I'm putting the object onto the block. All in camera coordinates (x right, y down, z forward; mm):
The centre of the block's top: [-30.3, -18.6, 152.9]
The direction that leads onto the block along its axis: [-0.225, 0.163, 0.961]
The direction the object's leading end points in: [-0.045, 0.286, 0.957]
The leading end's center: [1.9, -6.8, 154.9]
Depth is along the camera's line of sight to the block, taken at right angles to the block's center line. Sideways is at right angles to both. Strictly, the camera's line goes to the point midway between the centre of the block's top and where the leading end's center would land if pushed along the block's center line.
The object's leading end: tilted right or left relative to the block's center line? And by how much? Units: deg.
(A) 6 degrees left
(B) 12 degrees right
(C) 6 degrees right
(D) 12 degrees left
B
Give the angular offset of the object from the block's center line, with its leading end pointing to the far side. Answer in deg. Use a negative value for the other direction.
-2
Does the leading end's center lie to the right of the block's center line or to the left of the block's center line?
right
